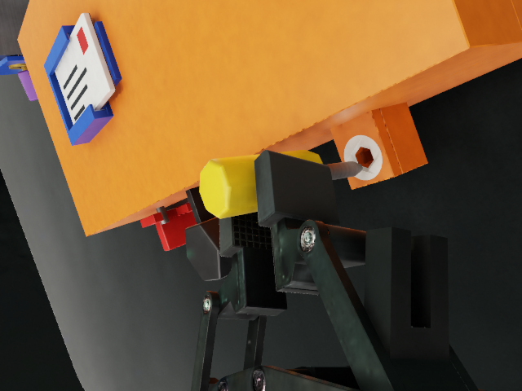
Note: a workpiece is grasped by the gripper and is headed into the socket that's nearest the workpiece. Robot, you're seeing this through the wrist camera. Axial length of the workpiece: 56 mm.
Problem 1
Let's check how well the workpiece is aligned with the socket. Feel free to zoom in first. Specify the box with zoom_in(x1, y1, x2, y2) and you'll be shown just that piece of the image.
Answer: zoom_in(310, 120, 410, 220)
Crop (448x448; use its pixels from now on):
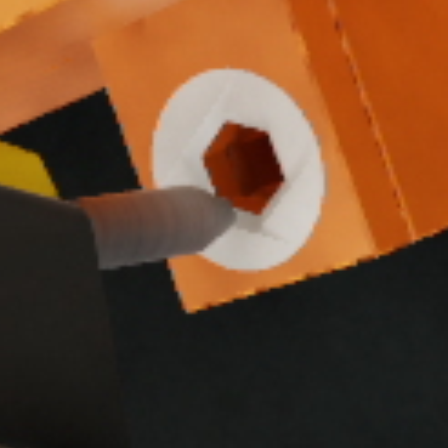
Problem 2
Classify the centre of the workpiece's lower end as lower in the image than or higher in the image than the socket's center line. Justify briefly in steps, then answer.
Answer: Leading end at (225, 214), socket at (234, 171)
Gap along the axis ≈ 2.0 mm
Pushed straight in, it lands at (242, 208)
Its miss has a component of 37.1 px toward the bottom of the picture
Scale that way ≈ 13.7 px/mm
Offset = 37.1 / 13.7 = 2.7 mm
Answer: lower
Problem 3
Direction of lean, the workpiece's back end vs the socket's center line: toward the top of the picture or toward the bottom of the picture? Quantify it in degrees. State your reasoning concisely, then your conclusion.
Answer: Leading end at (225, 214)
10 mm back along its center line: (130, 228)
If it were straight, that would be at (138, 245)
The difference has a component of 19.1 px toward the top of the picture
At about 14.41 px/mm, that's 19.1 / 14.41 = 1.3 mm
Its back end leans asin(1.3 / 10) = 7° that way, so its leading end points toward the bottom of the picture
Answer: 7° up
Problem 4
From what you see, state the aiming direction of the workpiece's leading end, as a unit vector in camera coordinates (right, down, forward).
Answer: [0.79, -0.13, 0.59]
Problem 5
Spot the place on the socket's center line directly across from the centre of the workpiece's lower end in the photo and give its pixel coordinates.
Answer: (217, 177)
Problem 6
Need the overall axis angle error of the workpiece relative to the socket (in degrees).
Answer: 8
